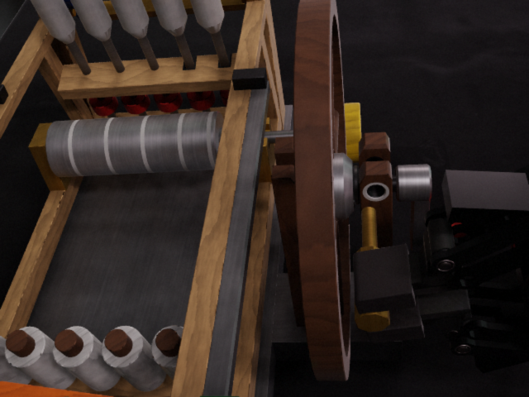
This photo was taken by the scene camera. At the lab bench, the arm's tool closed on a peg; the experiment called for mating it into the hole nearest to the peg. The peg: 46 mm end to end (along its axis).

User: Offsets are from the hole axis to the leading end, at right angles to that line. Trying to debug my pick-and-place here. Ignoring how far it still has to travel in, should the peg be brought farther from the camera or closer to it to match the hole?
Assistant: Closer
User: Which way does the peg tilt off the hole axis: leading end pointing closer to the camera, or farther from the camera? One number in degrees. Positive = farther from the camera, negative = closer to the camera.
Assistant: -1
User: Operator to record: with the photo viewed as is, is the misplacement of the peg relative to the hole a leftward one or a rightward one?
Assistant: Leftward
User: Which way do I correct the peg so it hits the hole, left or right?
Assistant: right
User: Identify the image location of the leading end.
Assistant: (368, 209)
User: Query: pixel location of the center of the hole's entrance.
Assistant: (376, 191)
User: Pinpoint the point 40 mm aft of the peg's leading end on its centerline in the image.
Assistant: (371, 306)
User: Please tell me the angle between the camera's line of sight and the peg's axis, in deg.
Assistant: 48°
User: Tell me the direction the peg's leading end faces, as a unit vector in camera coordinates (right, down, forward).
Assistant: [0.08, -0.74, 0.67]
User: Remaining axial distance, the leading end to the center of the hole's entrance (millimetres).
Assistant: 1.6 mm
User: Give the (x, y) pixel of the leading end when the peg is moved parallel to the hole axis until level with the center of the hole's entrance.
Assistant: (368, 206)
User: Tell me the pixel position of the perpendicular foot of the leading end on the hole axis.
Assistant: (376, 195)
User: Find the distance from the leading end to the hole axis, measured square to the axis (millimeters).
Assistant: 7.7 mm
